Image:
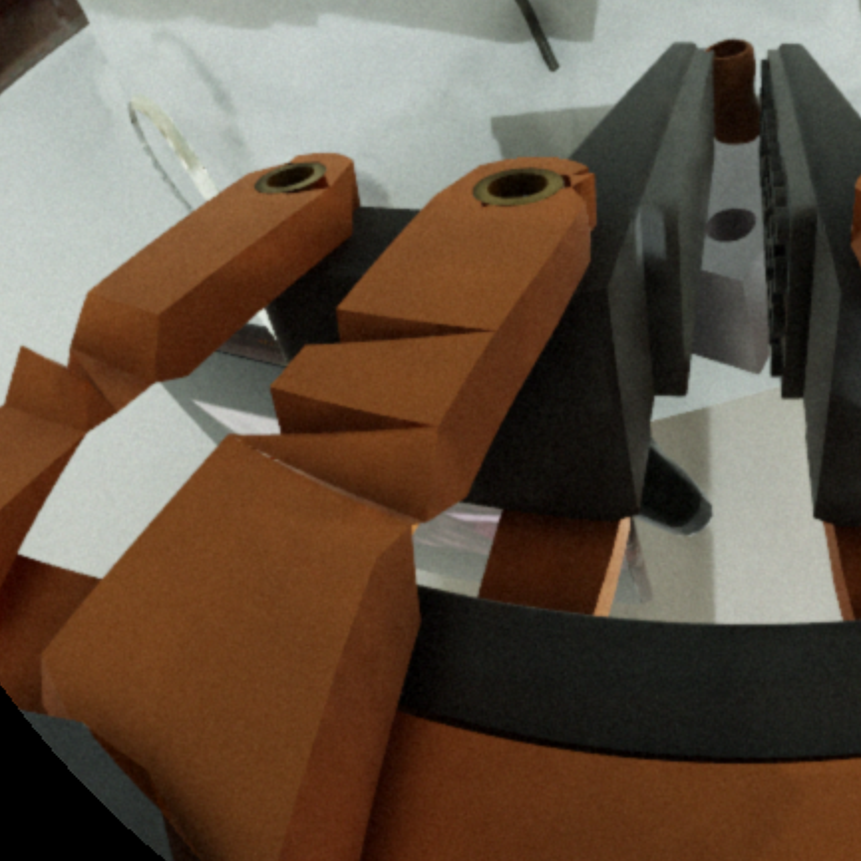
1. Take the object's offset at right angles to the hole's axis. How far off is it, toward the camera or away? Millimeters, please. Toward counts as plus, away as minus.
+4 mm
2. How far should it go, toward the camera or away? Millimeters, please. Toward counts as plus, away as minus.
-4 mm
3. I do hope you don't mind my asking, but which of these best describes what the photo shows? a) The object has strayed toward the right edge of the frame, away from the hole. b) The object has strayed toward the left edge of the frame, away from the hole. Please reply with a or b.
a
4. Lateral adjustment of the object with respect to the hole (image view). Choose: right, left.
Left
